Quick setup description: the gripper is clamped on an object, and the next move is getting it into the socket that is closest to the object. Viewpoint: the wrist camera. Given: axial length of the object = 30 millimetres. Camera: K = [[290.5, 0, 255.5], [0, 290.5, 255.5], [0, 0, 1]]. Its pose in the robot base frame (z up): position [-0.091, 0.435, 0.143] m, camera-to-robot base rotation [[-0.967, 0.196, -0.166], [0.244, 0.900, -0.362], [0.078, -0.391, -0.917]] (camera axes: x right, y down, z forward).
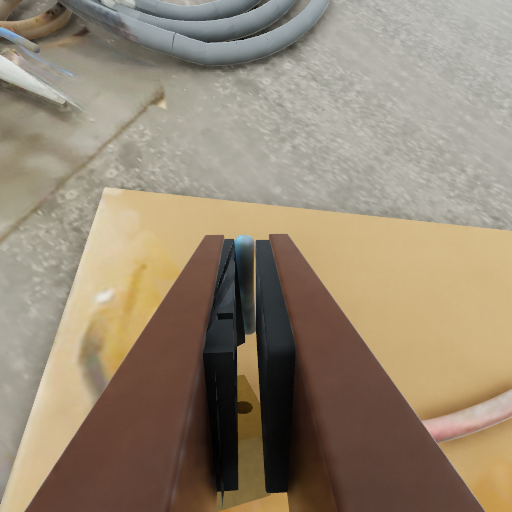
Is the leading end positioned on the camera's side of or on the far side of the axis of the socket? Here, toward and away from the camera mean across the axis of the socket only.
Camera's side
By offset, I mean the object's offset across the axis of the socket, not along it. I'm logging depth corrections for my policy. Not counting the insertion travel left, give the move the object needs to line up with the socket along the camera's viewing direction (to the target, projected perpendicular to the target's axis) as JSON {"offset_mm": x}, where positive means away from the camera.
{"offset_mm": 1.8}
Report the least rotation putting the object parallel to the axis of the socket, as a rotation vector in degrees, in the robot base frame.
[20, -10, -6]
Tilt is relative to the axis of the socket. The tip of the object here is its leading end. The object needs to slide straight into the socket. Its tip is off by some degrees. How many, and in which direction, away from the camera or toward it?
22 degrees, away from the camera.
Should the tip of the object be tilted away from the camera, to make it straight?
No
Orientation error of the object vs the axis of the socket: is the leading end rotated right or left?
Right
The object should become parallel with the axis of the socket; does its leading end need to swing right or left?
Left
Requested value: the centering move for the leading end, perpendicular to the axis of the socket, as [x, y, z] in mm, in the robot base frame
[-0.4, -0.9, -1.5]
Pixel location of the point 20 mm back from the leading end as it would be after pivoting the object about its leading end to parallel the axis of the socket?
(254, 261)
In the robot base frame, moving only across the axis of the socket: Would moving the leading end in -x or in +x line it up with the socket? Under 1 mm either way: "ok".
ok
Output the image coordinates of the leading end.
(248, 331)
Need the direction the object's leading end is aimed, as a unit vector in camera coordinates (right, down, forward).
[0.02, 0.85, 0.53]
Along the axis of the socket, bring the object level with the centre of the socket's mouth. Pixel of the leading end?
(242, 411)
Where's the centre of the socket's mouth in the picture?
(243, 407)
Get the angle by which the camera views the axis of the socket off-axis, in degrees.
53
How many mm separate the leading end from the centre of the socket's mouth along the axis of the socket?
25.3 mm
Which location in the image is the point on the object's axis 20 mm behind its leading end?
(245, 273)
